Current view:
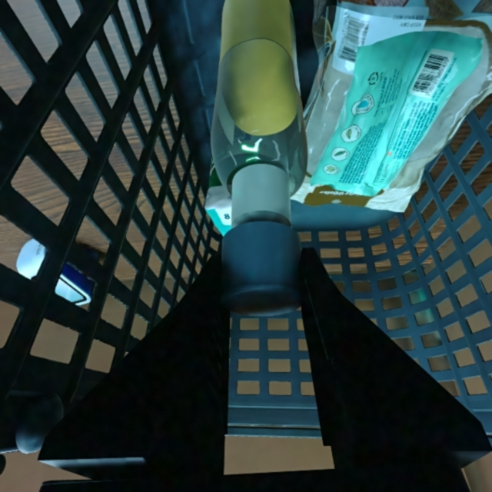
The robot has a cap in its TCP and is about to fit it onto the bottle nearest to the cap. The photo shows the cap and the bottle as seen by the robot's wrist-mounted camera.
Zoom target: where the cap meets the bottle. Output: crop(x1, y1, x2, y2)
crop(160, 160, 350, 350)
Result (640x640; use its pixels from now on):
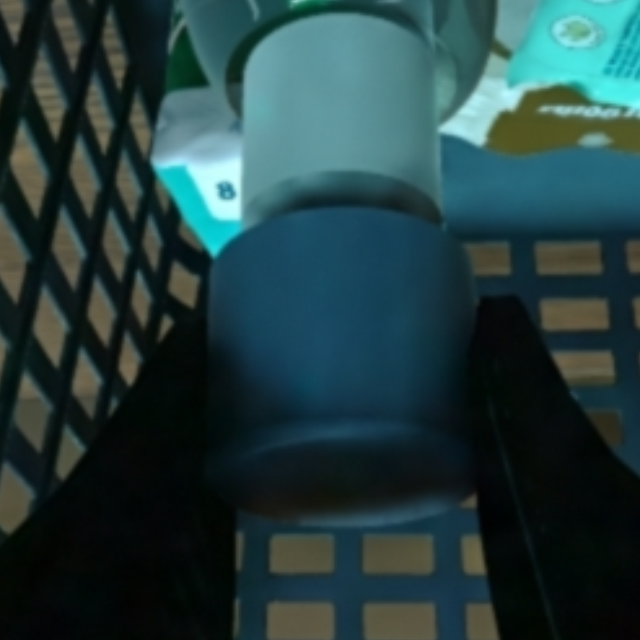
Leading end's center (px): [340, 281]
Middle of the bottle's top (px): [341, 235]
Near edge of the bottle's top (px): [340, 176]
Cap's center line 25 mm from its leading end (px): [346, 476]
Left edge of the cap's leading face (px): [210, 284]
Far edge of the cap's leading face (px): [341, 341]
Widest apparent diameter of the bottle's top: 205 px
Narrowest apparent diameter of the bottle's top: 108 px
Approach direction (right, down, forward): [0.02, -0.88, 0.48]
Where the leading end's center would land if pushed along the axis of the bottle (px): [340, 221]
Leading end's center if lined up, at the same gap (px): [341, 293]
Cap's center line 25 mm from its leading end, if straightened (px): [342, 478]
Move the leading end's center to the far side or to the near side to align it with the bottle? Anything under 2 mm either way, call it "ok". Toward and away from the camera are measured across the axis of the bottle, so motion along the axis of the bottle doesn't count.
Far side
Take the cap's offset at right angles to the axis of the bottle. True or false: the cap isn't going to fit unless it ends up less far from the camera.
False
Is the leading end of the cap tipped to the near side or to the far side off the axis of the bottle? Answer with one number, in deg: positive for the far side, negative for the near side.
1
